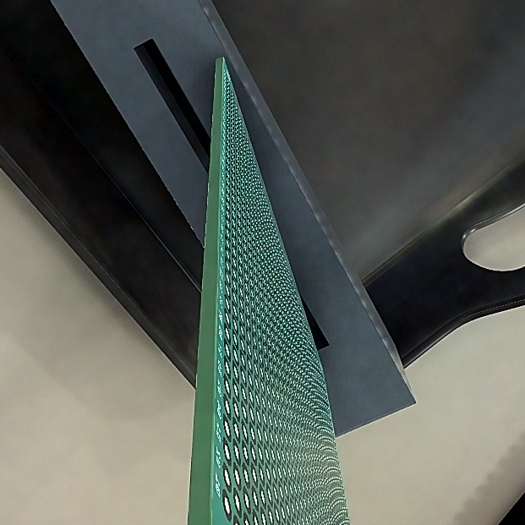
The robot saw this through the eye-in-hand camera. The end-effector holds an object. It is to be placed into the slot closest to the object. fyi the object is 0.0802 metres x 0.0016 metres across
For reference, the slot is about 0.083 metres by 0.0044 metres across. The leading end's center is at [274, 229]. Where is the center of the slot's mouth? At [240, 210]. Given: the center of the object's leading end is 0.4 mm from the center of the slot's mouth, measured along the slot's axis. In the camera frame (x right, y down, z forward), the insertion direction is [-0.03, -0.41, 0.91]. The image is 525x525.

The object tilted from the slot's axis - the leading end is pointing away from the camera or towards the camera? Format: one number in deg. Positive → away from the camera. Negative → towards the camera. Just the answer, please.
-1
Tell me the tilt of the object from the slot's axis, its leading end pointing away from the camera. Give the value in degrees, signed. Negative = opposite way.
-1
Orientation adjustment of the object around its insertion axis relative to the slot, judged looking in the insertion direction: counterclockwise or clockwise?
counterclockwise
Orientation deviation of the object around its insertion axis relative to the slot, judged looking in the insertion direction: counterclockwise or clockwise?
clockwise
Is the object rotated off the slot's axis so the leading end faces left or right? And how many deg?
1° right
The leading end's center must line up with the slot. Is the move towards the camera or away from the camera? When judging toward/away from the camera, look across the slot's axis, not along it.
towards
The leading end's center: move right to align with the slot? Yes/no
no
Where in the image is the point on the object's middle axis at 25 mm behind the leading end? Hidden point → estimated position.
[281, 287]
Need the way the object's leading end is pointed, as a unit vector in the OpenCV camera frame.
[-0.02, -0.42, 0.91]
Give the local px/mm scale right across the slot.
4.6
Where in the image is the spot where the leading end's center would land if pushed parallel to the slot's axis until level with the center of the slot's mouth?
[274, 228]
